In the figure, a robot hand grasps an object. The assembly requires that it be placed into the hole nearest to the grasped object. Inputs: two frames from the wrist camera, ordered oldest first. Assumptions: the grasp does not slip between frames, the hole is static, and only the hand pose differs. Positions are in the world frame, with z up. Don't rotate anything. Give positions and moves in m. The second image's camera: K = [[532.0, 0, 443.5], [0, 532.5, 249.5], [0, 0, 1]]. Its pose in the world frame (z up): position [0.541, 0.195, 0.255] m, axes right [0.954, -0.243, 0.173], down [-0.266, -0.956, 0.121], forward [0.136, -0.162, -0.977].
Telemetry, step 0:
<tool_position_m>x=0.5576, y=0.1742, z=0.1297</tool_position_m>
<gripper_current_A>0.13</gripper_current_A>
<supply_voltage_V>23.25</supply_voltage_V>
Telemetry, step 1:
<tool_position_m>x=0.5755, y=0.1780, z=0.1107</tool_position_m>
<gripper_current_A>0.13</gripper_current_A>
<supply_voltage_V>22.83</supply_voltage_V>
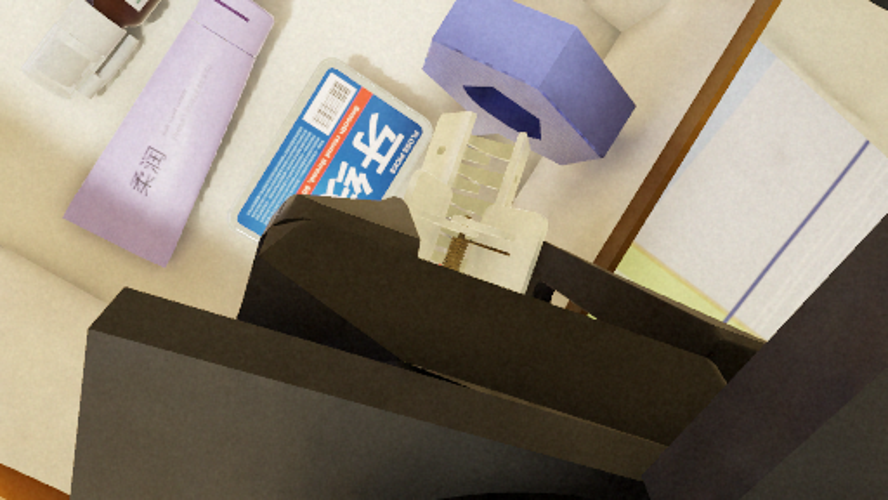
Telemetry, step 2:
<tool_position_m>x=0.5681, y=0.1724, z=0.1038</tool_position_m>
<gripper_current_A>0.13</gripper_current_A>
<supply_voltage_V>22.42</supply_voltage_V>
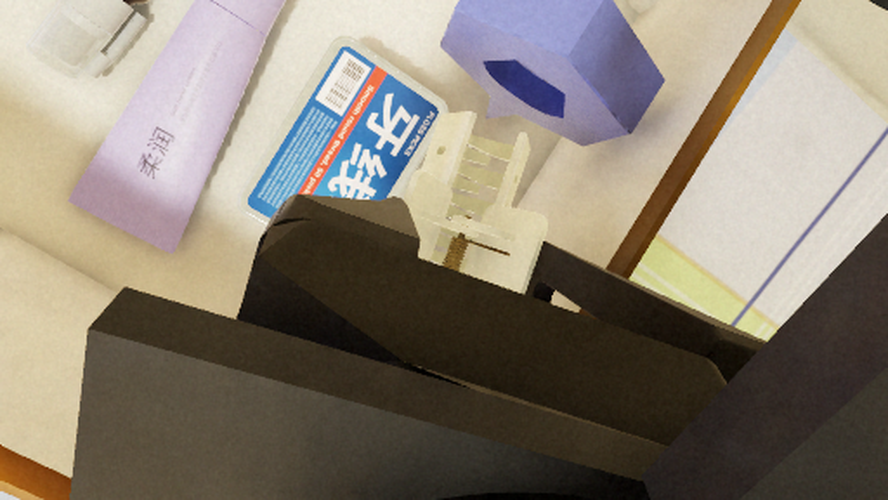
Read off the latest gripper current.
0.13 A
